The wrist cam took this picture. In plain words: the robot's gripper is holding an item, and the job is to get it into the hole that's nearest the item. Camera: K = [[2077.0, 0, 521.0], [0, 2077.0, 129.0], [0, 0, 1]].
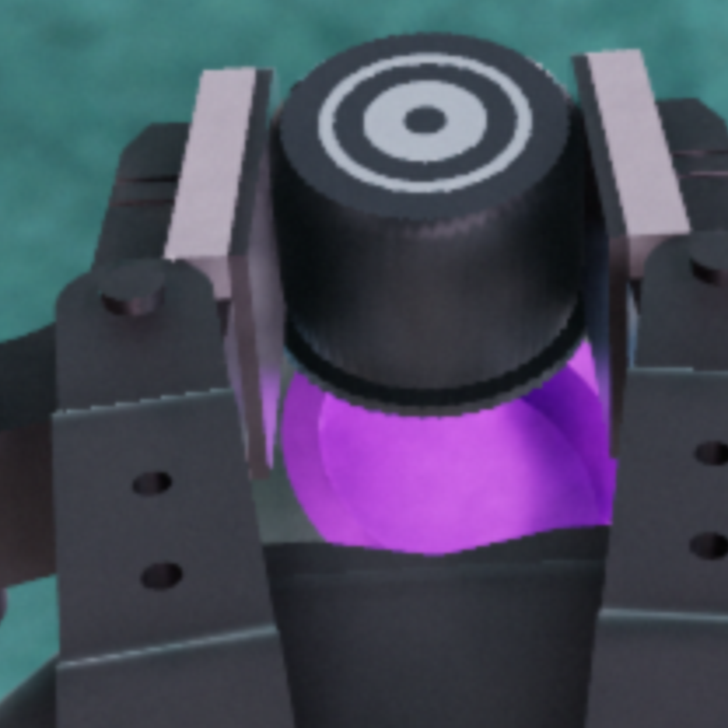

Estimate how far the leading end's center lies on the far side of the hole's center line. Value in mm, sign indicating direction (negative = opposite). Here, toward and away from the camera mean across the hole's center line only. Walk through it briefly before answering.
Leading end at (432, 295), hole at (472, 444)
Gap along the axis ≈ 24.7 mm
Pushed straight in, it lands at (385, 440)
Its miss has a component of 25.0 px to the near side
Scale that way ≈ 7.74 px/mm
Offset = 25.0 / 7.74 = 3.2 mm
So: -3.2
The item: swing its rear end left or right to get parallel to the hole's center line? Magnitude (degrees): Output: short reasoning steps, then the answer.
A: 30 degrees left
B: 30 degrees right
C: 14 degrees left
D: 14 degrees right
Leading end at (432, 295)
20 mm back along its center line: (425, 137)
If it were straight, that would be at (476, 157)
The difference has a component of 54.8 px left
At about 11.13 px/mm, that's 54.8 / 11.13 = 4.9 mm
Its rear end leans asin(4.9 / 20) = 14° that way, so its leading end points right
So: D
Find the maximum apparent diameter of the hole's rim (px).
309 px
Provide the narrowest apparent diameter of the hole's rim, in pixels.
250 px
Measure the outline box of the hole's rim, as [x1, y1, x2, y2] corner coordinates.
[319, 321, 621, 580]
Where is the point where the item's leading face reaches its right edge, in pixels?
(593, 321)
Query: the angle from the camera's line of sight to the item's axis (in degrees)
45 degrees
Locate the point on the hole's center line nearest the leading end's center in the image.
(526, 301)
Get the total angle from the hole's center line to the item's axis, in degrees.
14 degrees
